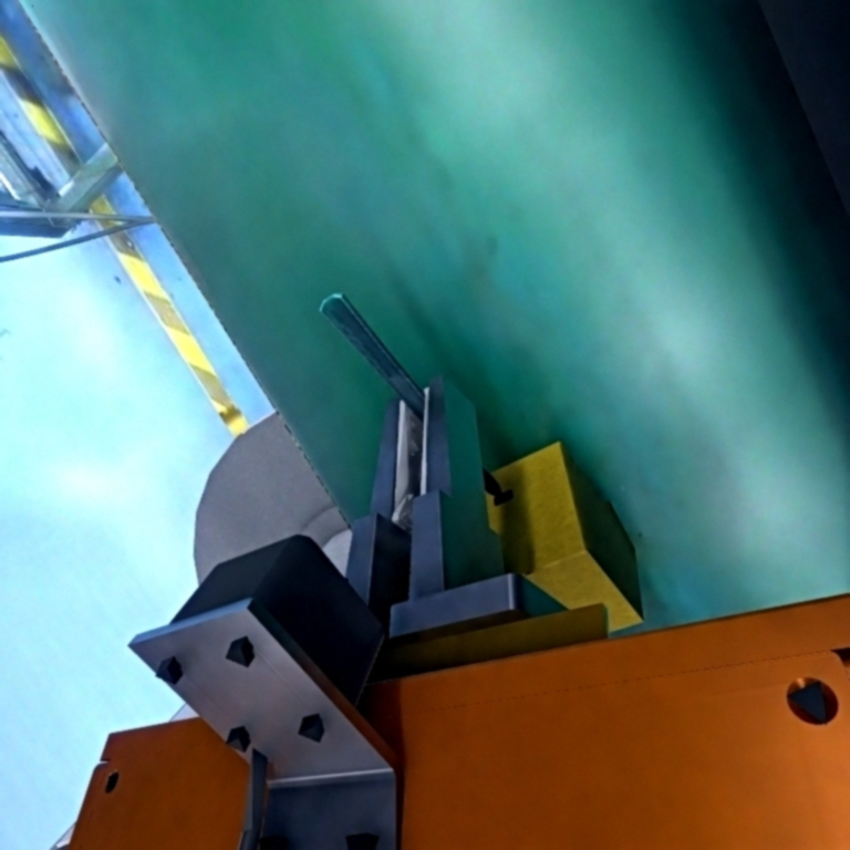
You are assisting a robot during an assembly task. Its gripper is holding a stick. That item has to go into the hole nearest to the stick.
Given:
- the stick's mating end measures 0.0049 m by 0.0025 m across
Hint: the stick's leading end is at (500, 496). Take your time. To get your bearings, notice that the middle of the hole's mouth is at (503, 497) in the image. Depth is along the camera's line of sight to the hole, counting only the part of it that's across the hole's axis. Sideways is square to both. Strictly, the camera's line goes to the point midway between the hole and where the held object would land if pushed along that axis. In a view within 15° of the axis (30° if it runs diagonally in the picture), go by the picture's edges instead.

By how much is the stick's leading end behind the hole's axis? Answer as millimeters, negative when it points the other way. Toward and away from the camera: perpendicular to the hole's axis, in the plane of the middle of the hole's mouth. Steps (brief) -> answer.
Leading end at (500, 496), hole at (503, 497)
Gap along the axis ≈ 0.0 mm
Pushed straight in, it lands at (500, 496)
Its miss has a component of 3.3 px away from the viewer
Scale that way ≈ 2.16 px/mm
Offset = 3.3 / 2.16 = 1.5 mm
=> 1.5
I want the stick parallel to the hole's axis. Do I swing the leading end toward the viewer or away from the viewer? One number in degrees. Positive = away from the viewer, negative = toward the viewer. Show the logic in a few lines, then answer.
Leading end at (500, 496)
50 mm back along its center line: (405, 387)
If it were straight, that would be at (406, 388)
The difference has a component of 1.0 px away from the viewer
At about 1.7 px/mm, that's 1.0 / 1.7 = 0.6 mm
Its back end leans asin(0.6 / 50) = 1° that way, so its leading end points toward the viewer
=> 1
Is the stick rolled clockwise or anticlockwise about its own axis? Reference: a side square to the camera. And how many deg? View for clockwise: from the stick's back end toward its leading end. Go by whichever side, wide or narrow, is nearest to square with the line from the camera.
26 degrees clockwise
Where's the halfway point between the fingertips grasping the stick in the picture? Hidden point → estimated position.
(430, 406)
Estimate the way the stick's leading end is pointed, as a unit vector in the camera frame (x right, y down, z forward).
[0.57, 0.65, 0.51]
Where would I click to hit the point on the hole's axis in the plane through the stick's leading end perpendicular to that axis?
(503, 497)
